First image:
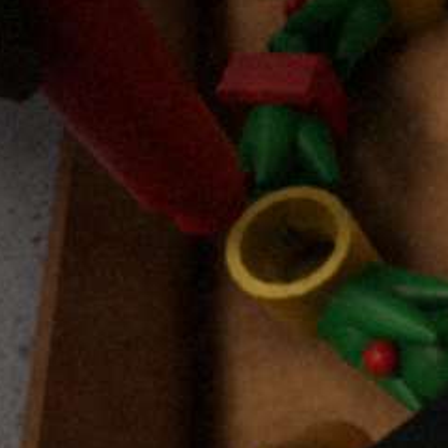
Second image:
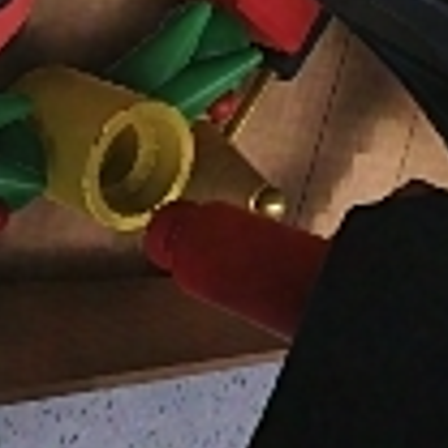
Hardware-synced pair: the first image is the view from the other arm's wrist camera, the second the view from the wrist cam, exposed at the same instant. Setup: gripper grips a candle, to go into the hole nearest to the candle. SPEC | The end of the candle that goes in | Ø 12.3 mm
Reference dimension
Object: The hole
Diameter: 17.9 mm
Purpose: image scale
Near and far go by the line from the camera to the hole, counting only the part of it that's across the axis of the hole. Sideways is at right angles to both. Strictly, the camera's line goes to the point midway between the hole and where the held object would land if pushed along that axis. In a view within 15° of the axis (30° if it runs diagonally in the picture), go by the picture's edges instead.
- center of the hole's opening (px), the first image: (289, 239)
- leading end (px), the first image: (214, 209)
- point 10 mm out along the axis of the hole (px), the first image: (267, 215)
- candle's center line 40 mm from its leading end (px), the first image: (78, 34)
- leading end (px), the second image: (170, 231)
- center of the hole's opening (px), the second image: (142, 166)
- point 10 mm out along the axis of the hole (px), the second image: (181, 183)
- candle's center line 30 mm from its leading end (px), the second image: (296, 283)
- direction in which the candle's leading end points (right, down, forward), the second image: [-0.77, -0.20, 0.60]
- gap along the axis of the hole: 12.6 mm
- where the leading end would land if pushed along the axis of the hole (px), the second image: (121, 208)
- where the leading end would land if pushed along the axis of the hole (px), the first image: (246, 239)

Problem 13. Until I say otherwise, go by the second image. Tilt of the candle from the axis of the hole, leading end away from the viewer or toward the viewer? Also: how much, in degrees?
away, 6°

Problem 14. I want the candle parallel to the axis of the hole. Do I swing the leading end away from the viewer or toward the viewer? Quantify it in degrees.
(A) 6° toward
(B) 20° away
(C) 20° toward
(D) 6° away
A

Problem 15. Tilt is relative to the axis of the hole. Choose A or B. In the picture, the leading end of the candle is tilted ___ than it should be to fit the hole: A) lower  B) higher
A

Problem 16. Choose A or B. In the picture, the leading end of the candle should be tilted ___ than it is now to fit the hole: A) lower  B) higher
B

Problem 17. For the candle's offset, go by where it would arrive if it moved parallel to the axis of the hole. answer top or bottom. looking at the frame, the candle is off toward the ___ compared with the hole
bottom

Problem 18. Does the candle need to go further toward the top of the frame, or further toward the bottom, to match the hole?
Further toward the top

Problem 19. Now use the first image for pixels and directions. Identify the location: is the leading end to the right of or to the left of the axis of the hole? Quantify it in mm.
left, 5.4 mm

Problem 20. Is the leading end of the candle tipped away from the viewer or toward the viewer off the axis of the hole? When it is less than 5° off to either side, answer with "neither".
neither

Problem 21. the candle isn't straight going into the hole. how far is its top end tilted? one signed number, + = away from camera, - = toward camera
+3°
